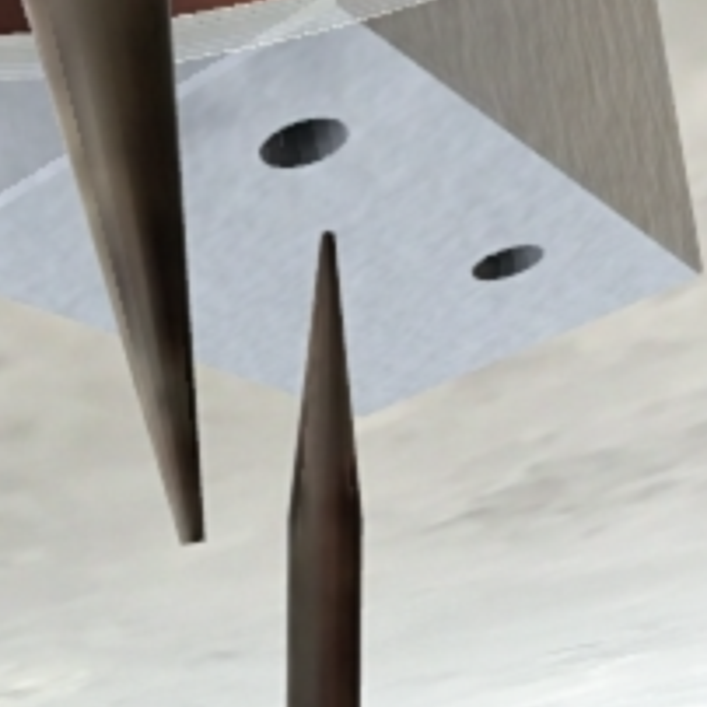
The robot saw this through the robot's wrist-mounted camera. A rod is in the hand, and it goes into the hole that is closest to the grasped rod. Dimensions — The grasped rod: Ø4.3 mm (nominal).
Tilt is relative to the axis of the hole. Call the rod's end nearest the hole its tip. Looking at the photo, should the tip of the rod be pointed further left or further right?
It should be pointed further left.
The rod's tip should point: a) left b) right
a
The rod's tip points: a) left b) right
b
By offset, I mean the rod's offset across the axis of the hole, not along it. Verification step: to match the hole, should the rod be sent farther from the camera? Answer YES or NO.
YES
